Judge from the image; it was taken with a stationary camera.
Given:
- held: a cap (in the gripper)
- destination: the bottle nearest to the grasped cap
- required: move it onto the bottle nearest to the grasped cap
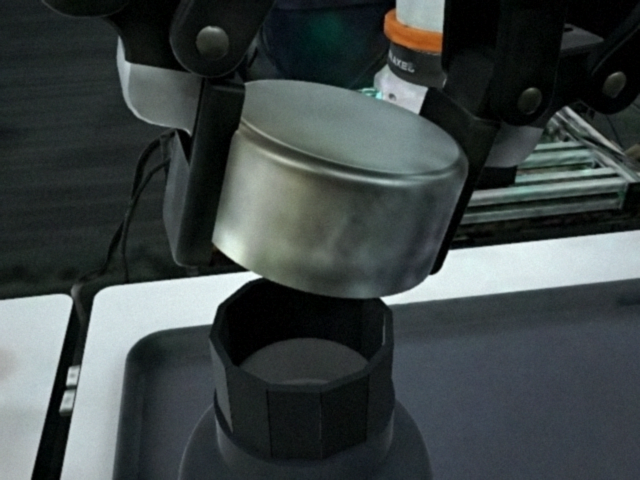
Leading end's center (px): (317, 228)
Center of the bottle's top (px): (303, 323)
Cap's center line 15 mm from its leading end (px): (335, 163)
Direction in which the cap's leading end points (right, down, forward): [-0.23, 0.85, 0.47]
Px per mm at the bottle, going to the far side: 2.8
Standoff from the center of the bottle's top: 28.4 mm
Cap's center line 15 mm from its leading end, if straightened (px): (317, 164)
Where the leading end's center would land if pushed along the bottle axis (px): (319, 330)
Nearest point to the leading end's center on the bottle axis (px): (300, 222)
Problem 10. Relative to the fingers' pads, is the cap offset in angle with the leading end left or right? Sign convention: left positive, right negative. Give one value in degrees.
-2
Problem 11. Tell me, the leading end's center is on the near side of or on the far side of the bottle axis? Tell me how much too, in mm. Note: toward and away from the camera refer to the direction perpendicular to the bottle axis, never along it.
2.6 mm to the near side
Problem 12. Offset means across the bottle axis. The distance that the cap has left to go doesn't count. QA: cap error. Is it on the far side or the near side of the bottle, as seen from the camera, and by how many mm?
Near side, 2.6 mm
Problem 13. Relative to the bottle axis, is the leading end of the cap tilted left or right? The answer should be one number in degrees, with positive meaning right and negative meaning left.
-14
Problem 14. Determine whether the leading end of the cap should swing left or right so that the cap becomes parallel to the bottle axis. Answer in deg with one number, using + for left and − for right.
-14
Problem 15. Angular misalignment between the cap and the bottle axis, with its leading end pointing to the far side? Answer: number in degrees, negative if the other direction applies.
-5
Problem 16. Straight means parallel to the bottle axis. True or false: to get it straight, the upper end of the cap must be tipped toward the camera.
True
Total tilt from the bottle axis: 15°
